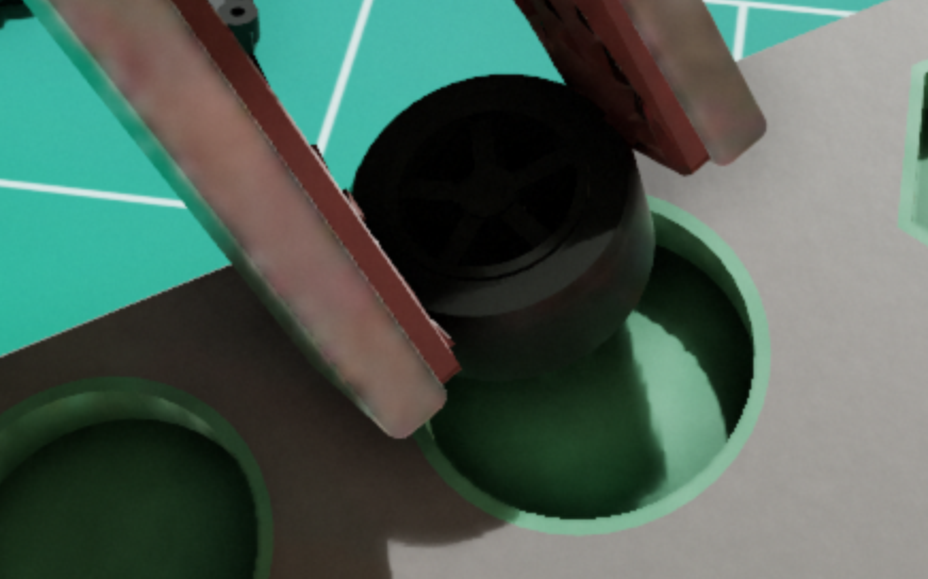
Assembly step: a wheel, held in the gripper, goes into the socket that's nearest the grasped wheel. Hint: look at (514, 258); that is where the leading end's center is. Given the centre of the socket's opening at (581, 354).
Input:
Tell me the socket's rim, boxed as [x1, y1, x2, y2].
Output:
[413, 200, 753, 518]
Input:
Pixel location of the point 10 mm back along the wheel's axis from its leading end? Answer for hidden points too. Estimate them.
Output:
(490, 197)
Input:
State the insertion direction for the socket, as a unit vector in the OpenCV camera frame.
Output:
[0.17, 0.45, 0.88]
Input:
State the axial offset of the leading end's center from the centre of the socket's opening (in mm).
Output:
3 mm
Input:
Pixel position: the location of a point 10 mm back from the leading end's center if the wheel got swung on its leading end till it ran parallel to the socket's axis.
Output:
(497, 207)
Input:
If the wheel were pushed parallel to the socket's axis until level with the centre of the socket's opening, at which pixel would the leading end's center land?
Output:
(518, 272)
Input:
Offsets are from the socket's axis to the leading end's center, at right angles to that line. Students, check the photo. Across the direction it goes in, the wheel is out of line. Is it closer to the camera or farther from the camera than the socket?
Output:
Farther
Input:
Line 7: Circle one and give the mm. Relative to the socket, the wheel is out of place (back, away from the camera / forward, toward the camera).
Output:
Back, away from the camera, 9 mm
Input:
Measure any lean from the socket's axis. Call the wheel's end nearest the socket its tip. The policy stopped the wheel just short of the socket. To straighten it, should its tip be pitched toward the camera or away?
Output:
Its tip should be pitched away from the camera.
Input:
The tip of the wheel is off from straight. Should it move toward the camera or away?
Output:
away
